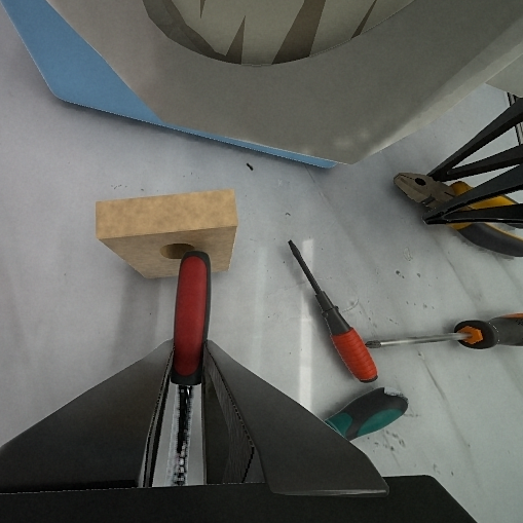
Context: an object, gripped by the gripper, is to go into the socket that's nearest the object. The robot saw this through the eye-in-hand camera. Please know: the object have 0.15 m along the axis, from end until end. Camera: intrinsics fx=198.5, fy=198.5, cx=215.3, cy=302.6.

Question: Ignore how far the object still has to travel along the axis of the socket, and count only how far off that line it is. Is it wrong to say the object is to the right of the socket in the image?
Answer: No

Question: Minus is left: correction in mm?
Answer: -10.1 mm

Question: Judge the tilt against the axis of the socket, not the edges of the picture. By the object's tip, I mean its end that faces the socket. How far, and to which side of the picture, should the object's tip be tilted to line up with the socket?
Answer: 10.3° to the left

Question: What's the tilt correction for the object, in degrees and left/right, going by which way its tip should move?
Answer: 10.3° left
